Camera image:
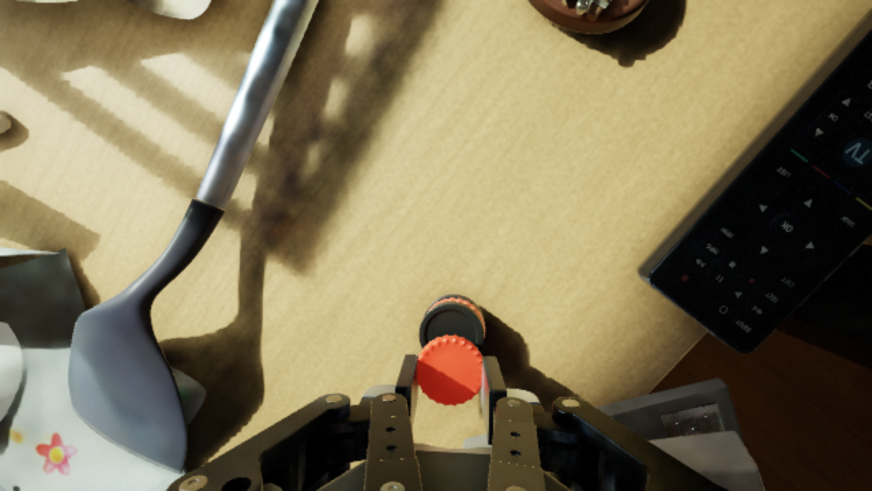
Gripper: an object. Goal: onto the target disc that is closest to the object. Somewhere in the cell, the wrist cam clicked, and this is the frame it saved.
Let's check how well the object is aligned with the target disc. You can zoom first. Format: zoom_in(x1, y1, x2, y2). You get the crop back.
zoom_in(350, 280, 550, 480)
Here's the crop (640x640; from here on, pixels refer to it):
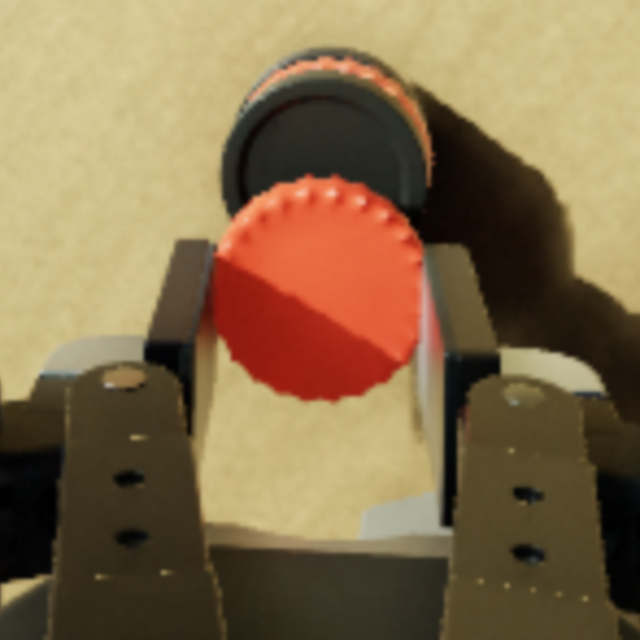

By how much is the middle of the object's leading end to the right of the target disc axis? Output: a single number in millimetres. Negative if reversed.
4.1

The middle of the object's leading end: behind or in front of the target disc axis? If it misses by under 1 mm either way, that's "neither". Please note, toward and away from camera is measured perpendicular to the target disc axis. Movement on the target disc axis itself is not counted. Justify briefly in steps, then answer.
Leading end at (320, 280), target disc at (322, 181)
Gap along the axis ≈ 5.7 mm
Pushed straight on, it lands at (324, 265)
Its miss has a component of 78.5 px away from the viewer
Scale that way ≈ 6.31 px/mm
Offset = 78.5 / 6.31 = 12.4 mm
Answer: behind

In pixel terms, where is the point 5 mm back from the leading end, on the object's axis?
(320, 294)

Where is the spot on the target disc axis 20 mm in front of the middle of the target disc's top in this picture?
(306, 228)

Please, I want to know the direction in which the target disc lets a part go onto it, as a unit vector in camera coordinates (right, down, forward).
[0.15, -0.09, 0.99]

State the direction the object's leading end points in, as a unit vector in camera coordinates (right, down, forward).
[0.03, -0.09, 1.00]

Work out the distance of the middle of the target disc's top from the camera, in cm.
19.2 cm

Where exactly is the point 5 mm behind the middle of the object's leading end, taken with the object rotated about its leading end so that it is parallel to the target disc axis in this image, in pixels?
(316, 293)

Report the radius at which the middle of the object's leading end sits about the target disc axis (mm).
13.1 mm
